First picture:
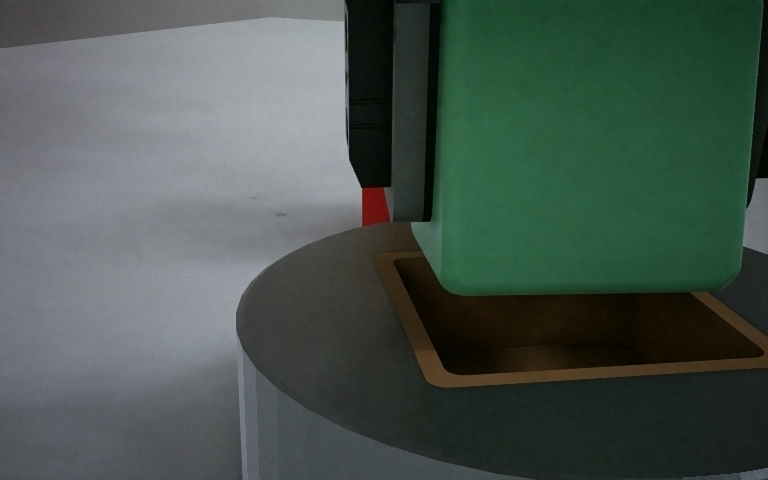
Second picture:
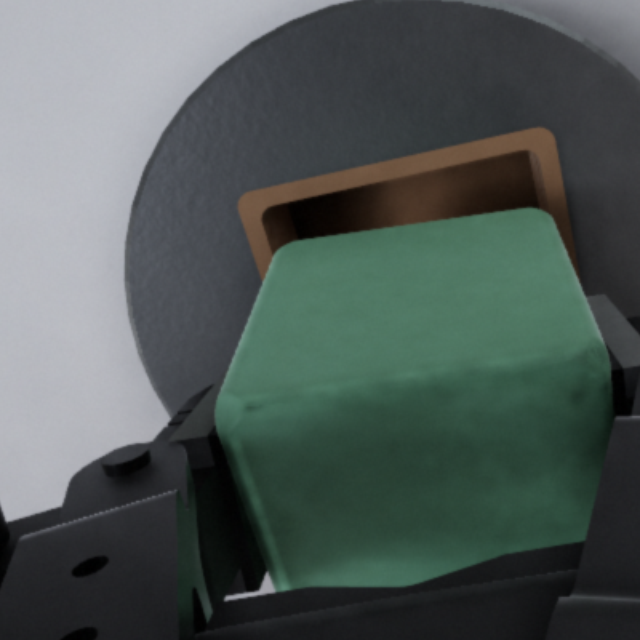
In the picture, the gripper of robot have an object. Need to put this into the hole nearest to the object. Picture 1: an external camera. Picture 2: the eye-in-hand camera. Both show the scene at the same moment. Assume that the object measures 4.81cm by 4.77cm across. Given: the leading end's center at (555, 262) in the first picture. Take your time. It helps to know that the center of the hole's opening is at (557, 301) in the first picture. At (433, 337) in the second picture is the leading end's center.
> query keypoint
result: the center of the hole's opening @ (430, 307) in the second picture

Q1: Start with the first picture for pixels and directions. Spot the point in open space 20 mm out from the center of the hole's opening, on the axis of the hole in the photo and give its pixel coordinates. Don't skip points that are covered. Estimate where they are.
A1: (565, 193)
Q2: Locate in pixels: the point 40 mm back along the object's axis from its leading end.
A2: (564, 35)
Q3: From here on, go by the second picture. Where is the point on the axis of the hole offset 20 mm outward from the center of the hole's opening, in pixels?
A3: (430, 353)
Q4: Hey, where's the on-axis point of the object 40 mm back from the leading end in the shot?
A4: (438, 488)
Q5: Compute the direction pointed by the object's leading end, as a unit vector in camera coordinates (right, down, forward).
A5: [-0.08, -0.45, 0.89]
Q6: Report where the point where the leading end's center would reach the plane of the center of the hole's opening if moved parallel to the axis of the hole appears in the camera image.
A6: (433, 323)
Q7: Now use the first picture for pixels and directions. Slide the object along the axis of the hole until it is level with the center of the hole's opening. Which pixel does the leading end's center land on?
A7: (552, 294)
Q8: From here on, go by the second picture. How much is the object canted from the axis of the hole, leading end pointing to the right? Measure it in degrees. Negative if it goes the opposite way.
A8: -1
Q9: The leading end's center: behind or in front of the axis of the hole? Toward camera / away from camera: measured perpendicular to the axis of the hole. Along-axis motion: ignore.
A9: Behind
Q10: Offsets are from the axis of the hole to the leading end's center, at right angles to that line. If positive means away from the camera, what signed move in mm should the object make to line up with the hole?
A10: -3.3 mm
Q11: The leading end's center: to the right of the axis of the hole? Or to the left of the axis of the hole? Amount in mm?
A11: Right, 0.5 mm
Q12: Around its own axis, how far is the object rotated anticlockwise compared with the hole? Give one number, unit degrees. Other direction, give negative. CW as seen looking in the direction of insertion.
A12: -5
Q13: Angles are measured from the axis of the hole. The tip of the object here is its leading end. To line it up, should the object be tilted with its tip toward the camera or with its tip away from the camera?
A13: Tilt it 7° with its tip away from the camera.
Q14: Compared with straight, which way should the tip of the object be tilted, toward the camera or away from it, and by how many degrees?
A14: Away from the camera, 7°
